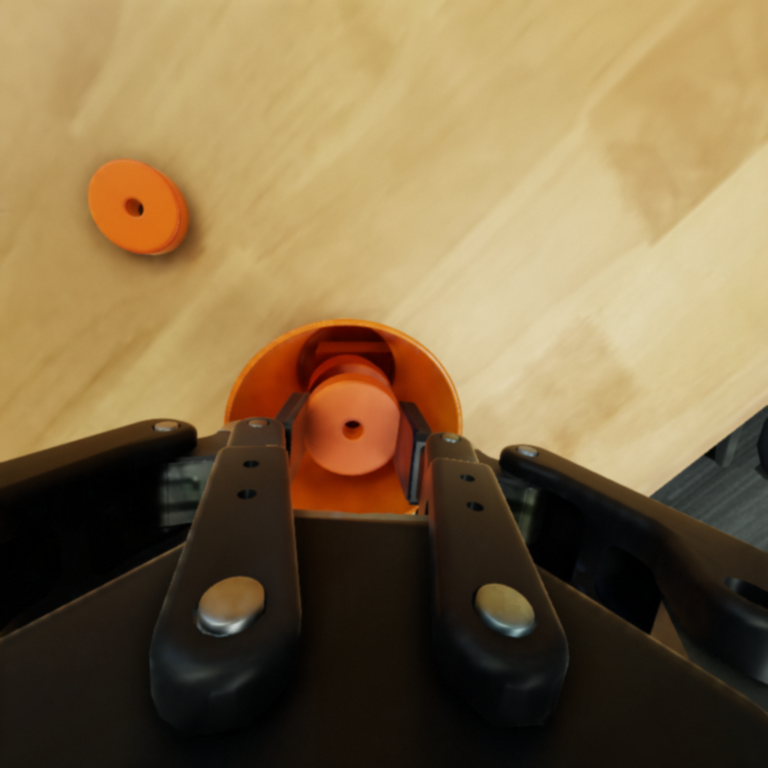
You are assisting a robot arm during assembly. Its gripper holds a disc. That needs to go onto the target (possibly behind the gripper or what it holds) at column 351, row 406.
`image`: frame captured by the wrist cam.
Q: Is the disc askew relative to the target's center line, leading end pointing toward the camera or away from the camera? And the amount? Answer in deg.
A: 1 deg away
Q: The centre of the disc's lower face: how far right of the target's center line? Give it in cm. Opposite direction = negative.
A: 0.03
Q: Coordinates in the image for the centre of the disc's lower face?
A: (352, 419)
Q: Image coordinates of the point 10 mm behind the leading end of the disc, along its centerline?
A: (352, 430)
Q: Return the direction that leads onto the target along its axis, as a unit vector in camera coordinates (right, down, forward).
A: [-0.11, -0.32, 0.94]
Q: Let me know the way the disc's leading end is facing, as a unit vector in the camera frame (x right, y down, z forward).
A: [-0.09, -0.30, 0.95]
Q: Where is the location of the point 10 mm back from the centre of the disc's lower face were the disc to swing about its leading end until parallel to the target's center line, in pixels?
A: (353, 430)
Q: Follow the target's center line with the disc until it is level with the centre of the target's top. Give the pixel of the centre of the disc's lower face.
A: (351, 406)
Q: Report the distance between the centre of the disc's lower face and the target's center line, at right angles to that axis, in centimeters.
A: 0.03
